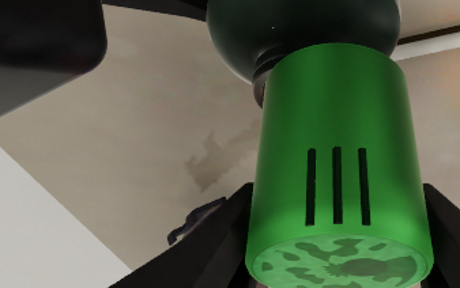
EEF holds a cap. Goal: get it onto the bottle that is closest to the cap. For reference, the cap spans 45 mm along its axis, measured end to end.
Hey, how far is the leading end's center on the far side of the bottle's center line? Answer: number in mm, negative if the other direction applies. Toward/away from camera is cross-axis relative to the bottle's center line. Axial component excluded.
-8
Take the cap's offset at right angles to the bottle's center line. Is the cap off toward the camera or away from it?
toward
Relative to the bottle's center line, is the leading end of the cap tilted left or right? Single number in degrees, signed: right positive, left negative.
-1.0
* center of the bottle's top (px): (298, 98)
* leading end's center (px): (336, 91)
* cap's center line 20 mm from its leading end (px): (337, 158)
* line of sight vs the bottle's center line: 51.9°
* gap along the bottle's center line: 3 mm
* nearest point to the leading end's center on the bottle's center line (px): (297, 108)
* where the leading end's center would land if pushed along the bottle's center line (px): (336, 81)
